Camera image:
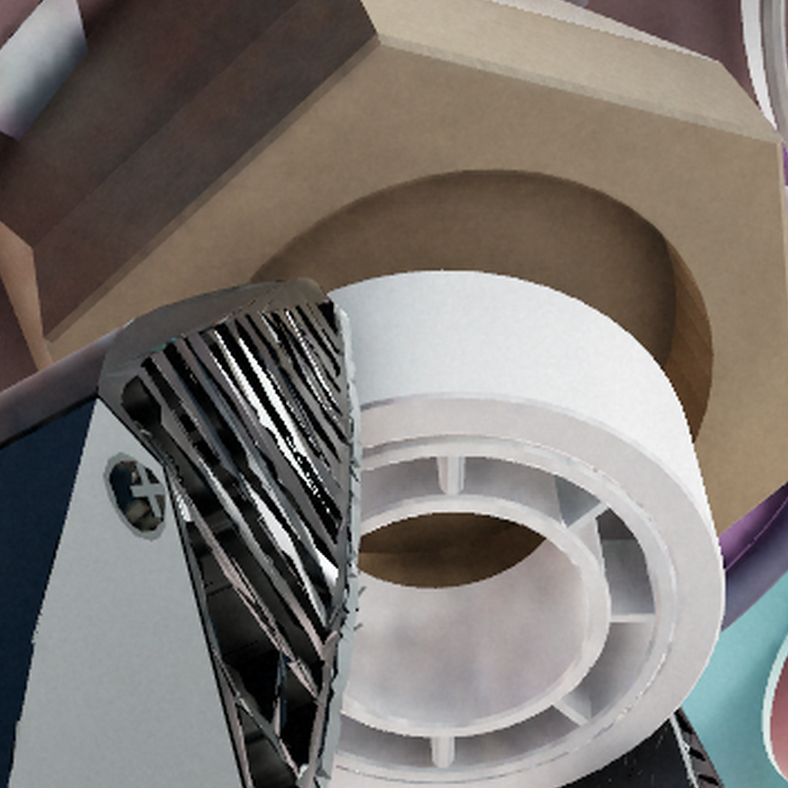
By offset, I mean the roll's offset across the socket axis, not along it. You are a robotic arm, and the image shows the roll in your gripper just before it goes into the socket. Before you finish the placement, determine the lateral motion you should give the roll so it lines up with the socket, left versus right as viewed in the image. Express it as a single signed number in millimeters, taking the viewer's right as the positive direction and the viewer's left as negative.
+5.0 mm
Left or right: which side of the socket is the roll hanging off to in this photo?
left
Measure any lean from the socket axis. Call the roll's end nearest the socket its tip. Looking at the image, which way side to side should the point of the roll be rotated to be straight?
Left
